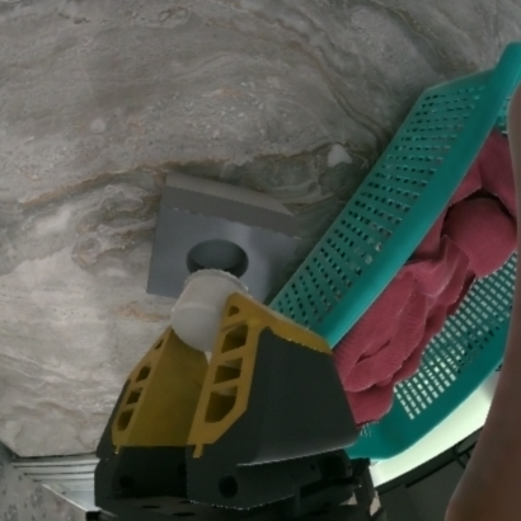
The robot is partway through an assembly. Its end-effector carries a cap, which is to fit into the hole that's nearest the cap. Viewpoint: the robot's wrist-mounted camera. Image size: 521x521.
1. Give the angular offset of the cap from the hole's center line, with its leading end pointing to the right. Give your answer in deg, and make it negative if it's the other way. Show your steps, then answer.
Leading end at [217, 298]
20 mm back along its center line: [203, 329]
If it were straight, that would be at [216, 335]
The difference has a component of 13.0 px to the left
At about 2.43 px/mm, that's 13.0 / 2.43 = 5.3 mm
Its back end leans asin(5.3 / 20) = 15° that way, so its leading end points to the right
So: +15
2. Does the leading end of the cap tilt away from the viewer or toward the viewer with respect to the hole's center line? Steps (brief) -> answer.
Leading end at [217, 298]
20 mm back along its center line: [203, 329]
If it were straight, that would be at [216, 335]
The difference has a component of 3.7 px toward the viewer
At about 1.28 px/mm, that's 3.7 / 1.28 = 2.9 mm
Its back end leans asin(2.9 / 20) = 8° that way, so its leading end points away from the viewer
So: away
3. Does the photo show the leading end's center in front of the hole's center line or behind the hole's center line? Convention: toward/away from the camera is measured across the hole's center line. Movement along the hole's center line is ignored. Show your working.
Leading end at [217, 298], hole at [217, 263]
Gap along the axis ≈ 39.0 mm
Pushed straight in, it lands at [219, 241]
Its miss has a component of 21.6 px toward the viewer
Scale that way ≈ 1.3 px/mm
Offset = 21.6 / 1.3 = 16.6 mm
So: in front
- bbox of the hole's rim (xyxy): [186, 239, 248, 284]
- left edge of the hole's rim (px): [185, 262]
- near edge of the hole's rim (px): [217, 239]
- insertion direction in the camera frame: [0.04, -0.75, 0.66]
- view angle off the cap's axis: 45°
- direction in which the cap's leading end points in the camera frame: [0.30, -0.62, 0.73]
